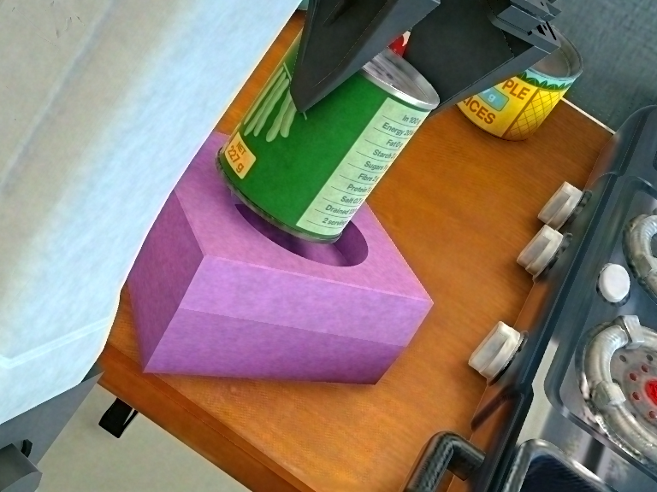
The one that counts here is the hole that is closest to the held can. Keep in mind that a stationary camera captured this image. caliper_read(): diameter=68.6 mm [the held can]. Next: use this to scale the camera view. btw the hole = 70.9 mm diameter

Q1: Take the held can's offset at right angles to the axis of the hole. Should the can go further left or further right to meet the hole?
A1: right
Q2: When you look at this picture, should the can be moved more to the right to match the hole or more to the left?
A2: right
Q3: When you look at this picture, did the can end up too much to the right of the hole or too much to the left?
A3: left
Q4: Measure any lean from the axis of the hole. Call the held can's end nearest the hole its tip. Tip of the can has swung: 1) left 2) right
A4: 1
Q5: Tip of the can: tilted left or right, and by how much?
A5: Left by 7°
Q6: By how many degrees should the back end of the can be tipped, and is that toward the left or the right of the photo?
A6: 7°, toward the left.
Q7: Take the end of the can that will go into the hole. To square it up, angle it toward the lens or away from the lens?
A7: Away from the lens
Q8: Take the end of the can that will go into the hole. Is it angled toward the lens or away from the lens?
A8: Toward the lens
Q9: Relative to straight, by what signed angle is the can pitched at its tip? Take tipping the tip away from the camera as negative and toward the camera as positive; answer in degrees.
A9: +3°
